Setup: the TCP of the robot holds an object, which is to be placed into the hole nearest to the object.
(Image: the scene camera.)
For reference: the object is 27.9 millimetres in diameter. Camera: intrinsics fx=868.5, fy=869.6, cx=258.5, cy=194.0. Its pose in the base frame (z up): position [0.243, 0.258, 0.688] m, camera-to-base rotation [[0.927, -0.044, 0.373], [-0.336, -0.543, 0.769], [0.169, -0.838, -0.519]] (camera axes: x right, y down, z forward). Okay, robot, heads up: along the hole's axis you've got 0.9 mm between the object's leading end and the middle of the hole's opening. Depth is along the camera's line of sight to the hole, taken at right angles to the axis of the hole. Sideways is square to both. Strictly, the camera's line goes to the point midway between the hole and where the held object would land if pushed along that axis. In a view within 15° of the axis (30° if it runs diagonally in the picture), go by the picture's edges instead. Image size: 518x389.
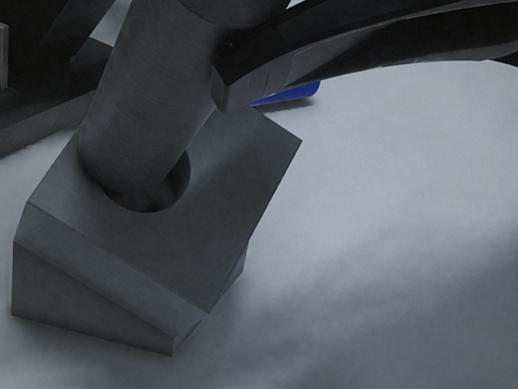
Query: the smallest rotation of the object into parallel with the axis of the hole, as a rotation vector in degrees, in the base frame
[0, 0, 0]
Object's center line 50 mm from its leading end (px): (167, 74)
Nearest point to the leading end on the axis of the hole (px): (143, 164)
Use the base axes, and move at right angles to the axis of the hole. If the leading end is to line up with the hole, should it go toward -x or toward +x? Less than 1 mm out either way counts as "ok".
+x
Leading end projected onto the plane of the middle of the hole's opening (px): (125, 150)
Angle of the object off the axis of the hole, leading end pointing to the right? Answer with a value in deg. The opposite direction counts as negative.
0
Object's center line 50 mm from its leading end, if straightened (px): (169, 73)
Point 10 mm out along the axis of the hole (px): (150, 153)
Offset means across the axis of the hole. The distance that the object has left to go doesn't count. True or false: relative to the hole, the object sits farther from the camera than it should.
True
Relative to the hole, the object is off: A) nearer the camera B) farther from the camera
B
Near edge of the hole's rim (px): (119, 205)
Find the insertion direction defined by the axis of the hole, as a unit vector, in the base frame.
[0.00, 0.62, -0.78]
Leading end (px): (126, 149)
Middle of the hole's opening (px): (142, 165)
